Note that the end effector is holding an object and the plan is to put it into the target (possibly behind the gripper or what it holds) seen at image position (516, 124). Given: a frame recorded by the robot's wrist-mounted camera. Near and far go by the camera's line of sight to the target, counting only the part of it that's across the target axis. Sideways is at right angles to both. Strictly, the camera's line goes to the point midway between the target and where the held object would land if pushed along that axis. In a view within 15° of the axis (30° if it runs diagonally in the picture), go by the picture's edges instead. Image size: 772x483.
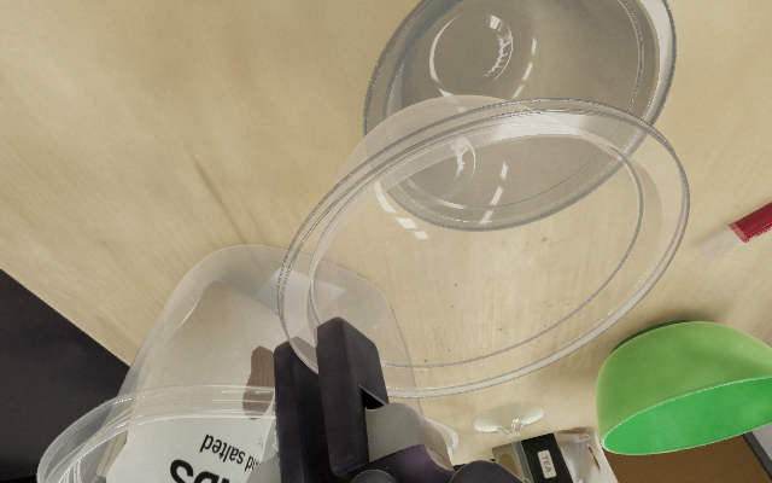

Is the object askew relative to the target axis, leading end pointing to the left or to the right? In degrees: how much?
left, 5°
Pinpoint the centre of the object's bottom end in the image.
(428, 171)
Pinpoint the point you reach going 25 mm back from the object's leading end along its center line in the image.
(451, 220)
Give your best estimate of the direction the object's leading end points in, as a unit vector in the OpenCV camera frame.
[-0.19, -0.68, 0.71]
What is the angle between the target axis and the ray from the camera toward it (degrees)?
38°
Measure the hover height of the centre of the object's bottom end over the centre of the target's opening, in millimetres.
4.2 mm
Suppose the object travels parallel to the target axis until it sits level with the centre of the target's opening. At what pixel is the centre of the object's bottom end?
(426, 163)
